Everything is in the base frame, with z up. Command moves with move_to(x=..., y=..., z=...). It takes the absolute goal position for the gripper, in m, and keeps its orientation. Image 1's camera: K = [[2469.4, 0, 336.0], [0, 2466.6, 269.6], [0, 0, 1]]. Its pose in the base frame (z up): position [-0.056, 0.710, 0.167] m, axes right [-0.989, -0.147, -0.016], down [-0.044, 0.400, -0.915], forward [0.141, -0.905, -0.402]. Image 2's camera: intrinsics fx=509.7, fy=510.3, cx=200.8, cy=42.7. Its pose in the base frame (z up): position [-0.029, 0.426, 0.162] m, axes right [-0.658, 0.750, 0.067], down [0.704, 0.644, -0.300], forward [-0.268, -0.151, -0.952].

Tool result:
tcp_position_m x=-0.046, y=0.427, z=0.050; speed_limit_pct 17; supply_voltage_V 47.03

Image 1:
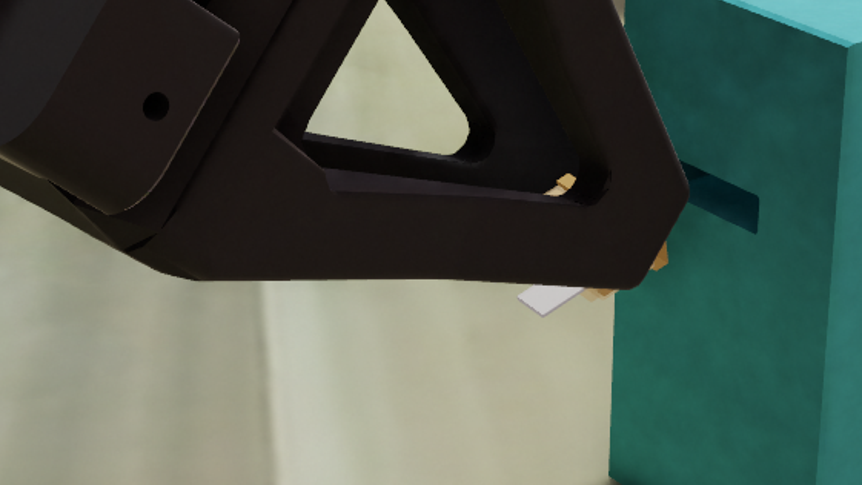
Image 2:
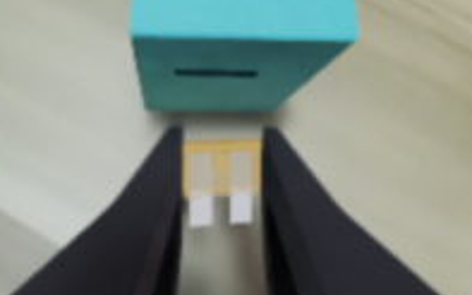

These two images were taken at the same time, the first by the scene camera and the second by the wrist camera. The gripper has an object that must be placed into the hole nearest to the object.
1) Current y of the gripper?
0.427 m

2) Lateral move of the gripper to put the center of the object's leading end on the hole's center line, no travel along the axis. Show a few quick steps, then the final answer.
Now at x=-0.046, y=0.427, z=0.050
Move by x=0.001, y=-0.001, z=0.000
x: -0.046 + 0.001 = -0.045
y: 0.427 - 0.001 = 0.426
z: 0.050 + 0.000 = 0.050
Answer: move_to(x=-0.045, y=0.426, z=0.050)
